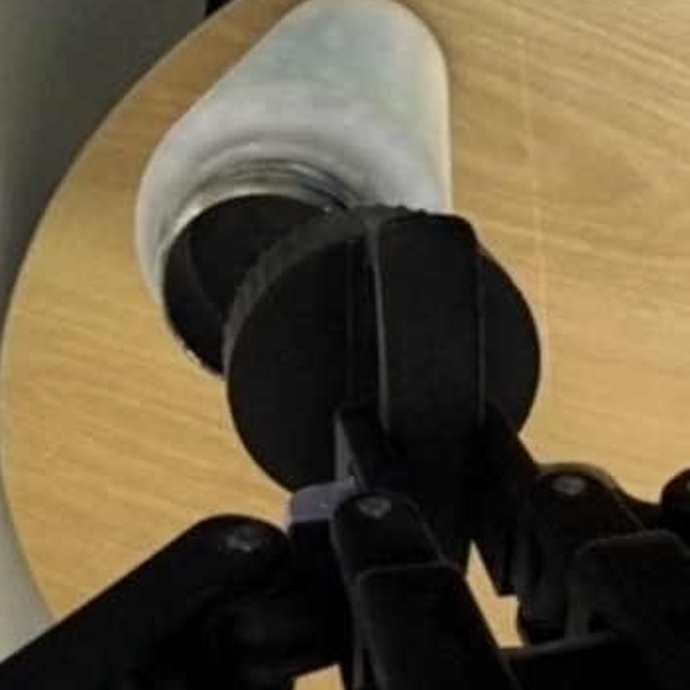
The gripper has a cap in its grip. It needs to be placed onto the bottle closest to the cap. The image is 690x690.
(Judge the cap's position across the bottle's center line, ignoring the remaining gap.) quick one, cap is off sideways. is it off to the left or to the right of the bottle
to the right
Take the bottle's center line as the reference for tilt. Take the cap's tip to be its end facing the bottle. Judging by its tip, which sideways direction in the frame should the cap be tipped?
Right
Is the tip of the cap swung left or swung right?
It's swung left.
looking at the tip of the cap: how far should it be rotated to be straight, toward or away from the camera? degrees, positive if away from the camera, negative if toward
-8°
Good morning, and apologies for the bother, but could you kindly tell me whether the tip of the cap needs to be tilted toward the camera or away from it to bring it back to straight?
Toward
